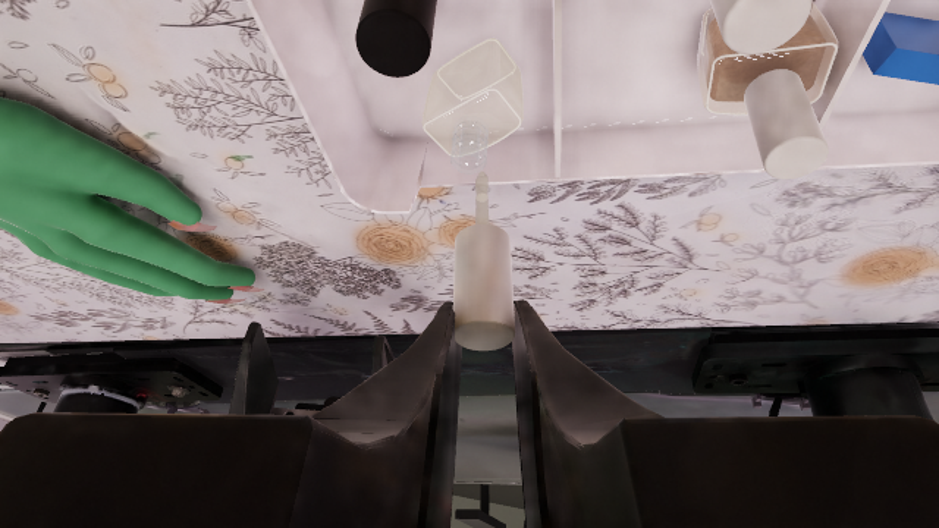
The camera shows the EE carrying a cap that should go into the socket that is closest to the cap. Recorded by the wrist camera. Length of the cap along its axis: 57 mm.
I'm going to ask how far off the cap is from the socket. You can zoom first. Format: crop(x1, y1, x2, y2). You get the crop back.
crop(410, 140, 560, 290)
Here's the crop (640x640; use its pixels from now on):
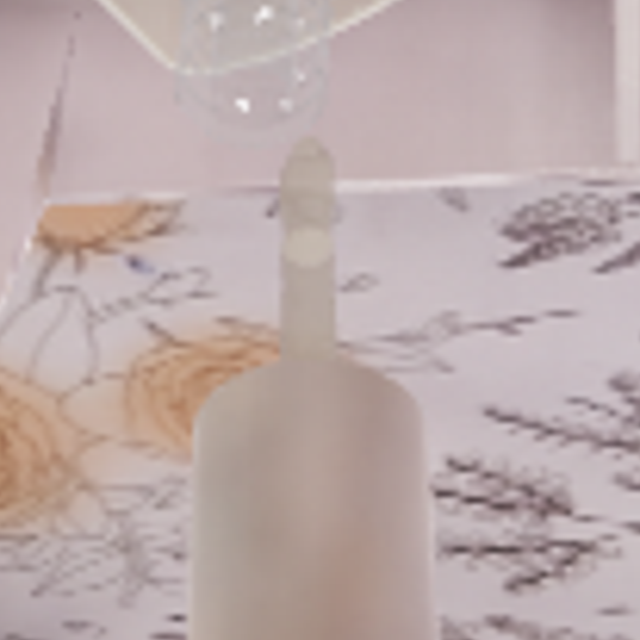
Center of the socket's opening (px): [249, 101]
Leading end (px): [306, 147]
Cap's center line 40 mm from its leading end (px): [312, 594]
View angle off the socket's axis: 46.3°
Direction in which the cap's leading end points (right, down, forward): [0.00, -0.80, 0.60]
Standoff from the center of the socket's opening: 5 mm
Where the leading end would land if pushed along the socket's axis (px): [309, 100]
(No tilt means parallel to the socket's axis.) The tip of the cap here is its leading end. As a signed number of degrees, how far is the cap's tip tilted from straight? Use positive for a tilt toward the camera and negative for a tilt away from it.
-3.9°
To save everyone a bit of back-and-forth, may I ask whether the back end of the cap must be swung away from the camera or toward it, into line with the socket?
Away
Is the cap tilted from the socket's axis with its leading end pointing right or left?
Left
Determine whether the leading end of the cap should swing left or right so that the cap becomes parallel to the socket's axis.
Right
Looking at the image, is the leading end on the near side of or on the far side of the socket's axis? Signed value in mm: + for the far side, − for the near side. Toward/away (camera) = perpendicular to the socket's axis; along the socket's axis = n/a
-1
